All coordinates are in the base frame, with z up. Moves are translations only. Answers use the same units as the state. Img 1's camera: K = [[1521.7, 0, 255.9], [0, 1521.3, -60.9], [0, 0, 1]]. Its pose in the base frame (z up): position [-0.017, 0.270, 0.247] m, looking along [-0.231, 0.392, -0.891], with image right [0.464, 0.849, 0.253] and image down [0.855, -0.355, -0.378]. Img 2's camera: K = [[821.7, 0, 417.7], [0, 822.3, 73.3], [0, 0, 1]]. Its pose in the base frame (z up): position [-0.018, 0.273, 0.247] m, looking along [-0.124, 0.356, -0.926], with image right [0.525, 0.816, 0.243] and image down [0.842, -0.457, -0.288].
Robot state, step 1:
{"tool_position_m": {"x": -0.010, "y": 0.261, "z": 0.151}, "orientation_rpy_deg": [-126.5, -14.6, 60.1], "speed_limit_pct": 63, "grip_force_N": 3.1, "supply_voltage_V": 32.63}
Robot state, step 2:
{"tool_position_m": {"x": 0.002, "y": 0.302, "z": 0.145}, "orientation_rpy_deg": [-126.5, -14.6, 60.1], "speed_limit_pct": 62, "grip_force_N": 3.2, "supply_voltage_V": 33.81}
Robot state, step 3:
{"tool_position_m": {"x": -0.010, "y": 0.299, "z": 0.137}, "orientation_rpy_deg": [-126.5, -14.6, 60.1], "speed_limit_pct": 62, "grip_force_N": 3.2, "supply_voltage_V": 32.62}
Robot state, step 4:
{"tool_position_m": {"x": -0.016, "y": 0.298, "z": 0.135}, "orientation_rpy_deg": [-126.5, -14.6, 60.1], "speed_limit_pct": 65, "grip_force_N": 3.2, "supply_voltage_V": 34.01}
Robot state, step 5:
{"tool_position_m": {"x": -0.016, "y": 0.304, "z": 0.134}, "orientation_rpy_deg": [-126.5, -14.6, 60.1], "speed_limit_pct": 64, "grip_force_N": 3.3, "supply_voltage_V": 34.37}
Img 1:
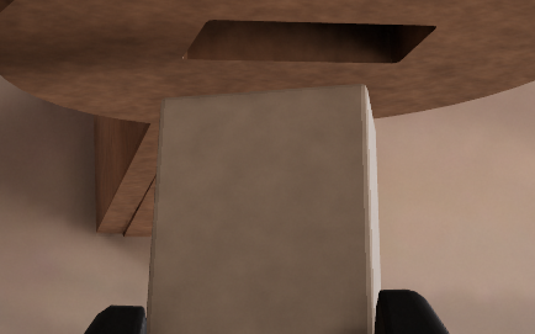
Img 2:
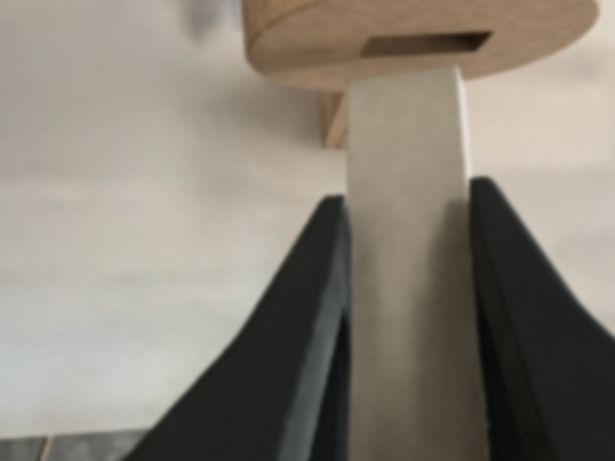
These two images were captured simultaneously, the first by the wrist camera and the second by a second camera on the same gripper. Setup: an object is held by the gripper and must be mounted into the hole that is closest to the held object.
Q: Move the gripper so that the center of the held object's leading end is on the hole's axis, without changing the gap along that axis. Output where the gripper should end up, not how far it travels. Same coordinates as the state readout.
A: {"x": -0.014, "y": 0.307, "z": 0.135}

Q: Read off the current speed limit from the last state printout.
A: 64%
